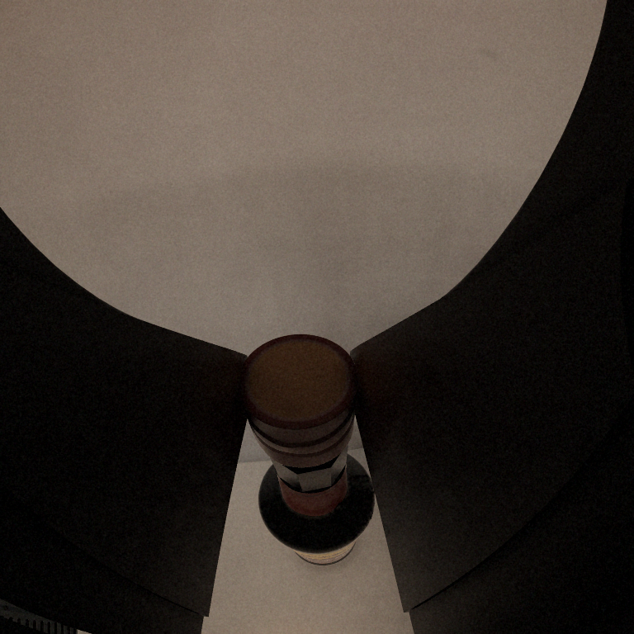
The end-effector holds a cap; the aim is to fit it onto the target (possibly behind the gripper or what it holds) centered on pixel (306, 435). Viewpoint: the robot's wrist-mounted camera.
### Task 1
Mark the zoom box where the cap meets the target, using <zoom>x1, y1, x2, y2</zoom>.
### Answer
<zoom>200, 370, 380, 550</zoom>
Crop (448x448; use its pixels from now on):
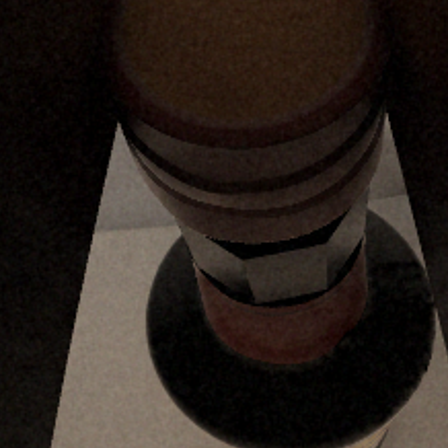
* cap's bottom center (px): (257, 134)
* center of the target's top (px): (265, 163)
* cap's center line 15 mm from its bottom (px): (248, 67)
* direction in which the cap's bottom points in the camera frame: [0.04, 0.76, 0.65]
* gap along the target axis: 3.7 mm
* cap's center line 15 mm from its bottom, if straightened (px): (248, 72)
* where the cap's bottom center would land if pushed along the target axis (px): (260, 147)
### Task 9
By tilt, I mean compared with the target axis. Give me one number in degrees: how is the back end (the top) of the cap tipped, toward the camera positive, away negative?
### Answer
-3°
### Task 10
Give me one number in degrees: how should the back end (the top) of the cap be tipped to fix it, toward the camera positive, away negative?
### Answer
+3°
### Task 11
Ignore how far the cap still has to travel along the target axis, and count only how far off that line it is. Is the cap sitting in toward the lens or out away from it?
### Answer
out
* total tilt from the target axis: 3°
